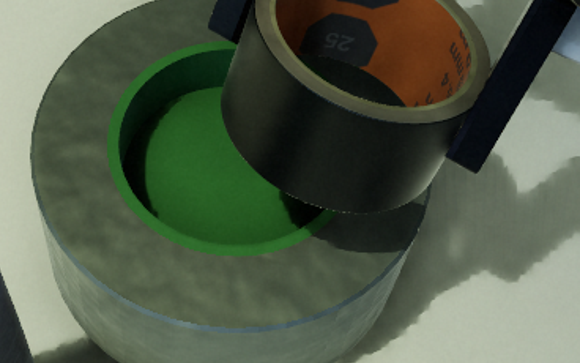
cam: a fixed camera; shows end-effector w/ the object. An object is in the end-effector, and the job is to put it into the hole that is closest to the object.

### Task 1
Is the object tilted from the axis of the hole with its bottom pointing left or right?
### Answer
Left

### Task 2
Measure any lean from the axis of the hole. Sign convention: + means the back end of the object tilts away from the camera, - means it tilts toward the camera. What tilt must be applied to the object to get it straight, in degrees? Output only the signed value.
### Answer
-12

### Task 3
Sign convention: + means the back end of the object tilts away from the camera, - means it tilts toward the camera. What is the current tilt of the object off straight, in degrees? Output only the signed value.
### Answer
+12

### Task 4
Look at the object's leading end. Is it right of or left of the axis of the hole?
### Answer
Right

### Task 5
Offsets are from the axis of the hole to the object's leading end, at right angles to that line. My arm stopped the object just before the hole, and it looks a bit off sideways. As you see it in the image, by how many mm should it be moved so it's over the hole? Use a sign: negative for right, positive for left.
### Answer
+19.4 mm

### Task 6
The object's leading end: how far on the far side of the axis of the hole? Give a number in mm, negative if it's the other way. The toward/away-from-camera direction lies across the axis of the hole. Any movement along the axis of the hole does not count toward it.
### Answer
-5.0

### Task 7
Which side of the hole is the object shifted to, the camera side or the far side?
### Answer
The camera side, 5.0 mm.

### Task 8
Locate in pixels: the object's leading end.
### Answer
[331, 122]

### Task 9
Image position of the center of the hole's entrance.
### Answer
[234, 141]

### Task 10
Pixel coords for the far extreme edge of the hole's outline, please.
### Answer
[252, 51]

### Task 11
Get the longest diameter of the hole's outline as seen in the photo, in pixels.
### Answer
230

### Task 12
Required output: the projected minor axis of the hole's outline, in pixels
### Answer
195

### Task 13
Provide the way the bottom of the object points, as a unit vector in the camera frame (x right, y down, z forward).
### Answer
[-0.27, 0.66, 0.70]

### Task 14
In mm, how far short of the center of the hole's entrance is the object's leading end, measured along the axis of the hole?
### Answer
21.0 mm

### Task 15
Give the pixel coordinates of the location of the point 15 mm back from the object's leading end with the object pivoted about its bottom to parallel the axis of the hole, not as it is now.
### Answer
[341, 78]

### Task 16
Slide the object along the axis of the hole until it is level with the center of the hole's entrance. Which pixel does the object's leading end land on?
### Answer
[318, 175]

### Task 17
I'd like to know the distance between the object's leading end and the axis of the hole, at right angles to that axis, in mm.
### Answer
20.1
